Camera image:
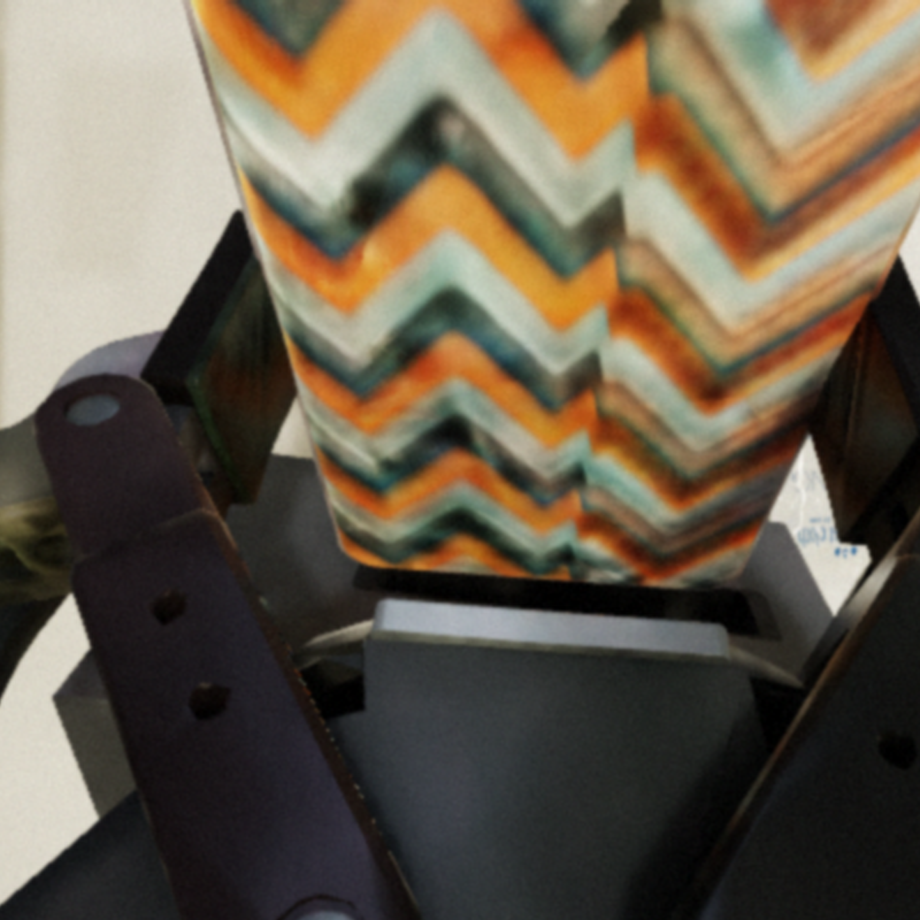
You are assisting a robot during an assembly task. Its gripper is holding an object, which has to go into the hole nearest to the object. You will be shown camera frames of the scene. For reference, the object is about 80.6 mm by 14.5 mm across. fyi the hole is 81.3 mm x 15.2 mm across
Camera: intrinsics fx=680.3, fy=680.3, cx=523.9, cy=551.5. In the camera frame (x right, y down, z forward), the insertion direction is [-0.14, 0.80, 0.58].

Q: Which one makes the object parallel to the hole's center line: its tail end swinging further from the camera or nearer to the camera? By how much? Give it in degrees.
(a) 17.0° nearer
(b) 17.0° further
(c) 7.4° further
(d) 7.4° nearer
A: b
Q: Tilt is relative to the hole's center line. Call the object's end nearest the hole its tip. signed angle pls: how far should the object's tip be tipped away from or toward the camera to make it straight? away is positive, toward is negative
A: -17.0°
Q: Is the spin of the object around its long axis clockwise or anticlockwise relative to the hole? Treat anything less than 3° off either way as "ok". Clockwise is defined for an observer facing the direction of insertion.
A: ok
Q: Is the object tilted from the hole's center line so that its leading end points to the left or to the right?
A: Right
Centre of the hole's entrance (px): (570, 590)
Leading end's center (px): (539, 554)
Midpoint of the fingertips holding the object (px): (561, 257)
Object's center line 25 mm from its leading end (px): (546, 471)
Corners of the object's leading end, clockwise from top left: (369, 516), (712, 540), (719, 595), (355, 569)
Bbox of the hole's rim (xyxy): [374, 545, 761, 637]
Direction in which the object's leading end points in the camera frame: [-0.04, 0.61, 0.79]
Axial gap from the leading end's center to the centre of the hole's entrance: 6.8 mm
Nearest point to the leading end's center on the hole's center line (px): (576, 565)
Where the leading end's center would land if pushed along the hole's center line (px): (534, 579)
